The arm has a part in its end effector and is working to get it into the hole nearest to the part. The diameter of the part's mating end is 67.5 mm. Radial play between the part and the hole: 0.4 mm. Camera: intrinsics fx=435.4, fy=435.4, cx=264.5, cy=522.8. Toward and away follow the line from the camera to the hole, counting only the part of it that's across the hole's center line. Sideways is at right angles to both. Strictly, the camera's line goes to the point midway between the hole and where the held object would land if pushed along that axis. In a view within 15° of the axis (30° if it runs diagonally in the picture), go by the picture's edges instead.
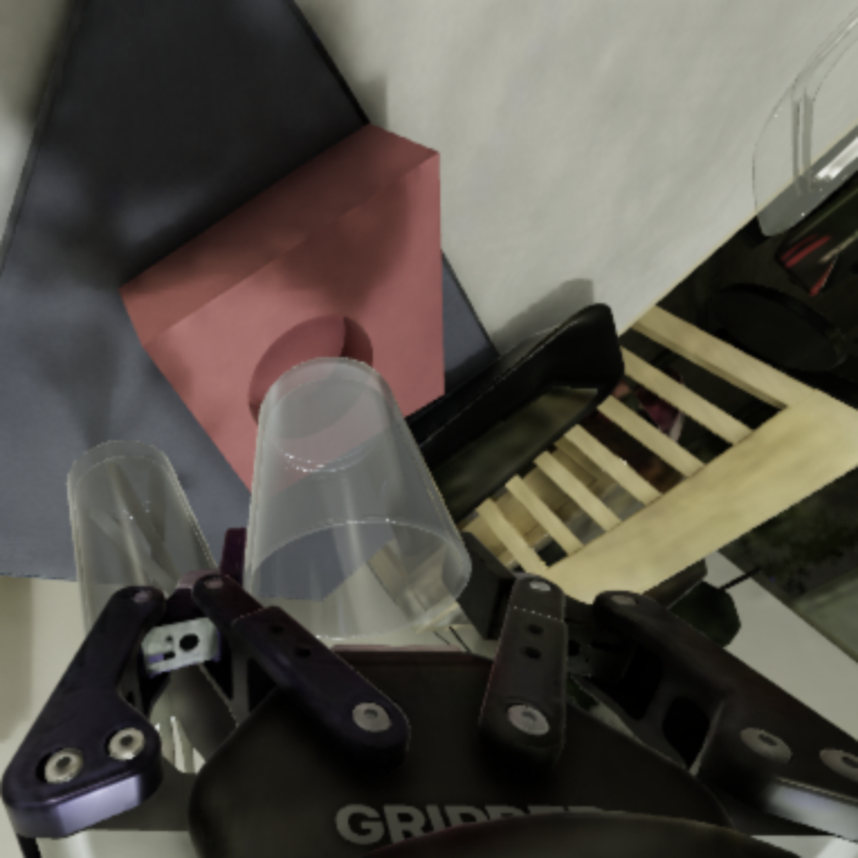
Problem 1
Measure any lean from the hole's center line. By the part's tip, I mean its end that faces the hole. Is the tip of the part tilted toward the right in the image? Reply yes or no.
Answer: yes
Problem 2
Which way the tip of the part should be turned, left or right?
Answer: It should be turned to the left.
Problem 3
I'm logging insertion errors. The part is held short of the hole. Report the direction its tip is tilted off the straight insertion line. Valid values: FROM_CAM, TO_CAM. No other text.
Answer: FROM_CAM
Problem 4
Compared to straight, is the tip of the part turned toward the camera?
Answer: No
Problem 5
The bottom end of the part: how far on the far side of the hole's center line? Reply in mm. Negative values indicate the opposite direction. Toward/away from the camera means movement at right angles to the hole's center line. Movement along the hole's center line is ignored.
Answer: 4
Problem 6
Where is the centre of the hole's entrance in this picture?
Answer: x=312, y=383
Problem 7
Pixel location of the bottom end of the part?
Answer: x=325, y=416
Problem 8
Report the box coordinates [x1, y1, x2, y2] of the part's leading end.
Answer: [260, 355, 391, 465]
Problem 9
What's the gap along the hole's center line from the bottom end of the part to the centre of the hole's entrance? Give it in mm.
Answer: 19 mm
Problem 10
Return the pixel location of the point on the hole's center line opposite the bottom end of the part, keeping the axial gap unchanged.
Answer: x=329, y=406
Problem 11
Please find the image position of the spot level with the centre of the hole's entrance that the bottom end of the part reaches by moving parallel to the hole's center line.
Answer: x=308, y=394
